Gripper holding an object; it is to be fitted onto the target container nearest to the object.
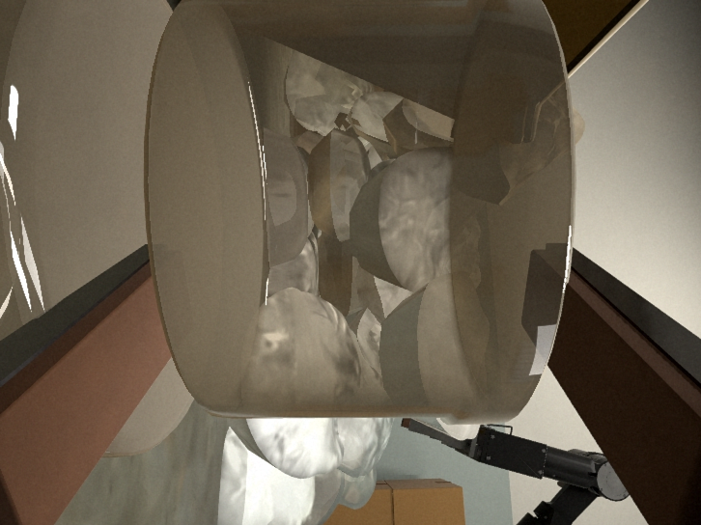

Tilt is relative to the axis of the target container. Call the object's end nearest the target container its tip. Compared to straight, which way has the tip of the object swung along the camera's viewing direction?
Away from the camera
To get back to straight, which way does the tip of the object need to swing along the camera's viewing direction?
Toward the camera
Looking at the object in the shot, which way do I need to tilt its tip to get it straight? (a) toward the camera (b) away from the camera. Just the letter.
a
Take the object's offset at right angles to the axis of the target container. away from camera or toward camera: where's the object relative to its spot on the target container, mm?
away from camera, 10.0 mm
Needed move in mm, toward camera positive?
10.0 mm
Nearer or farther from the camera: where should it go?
nearer
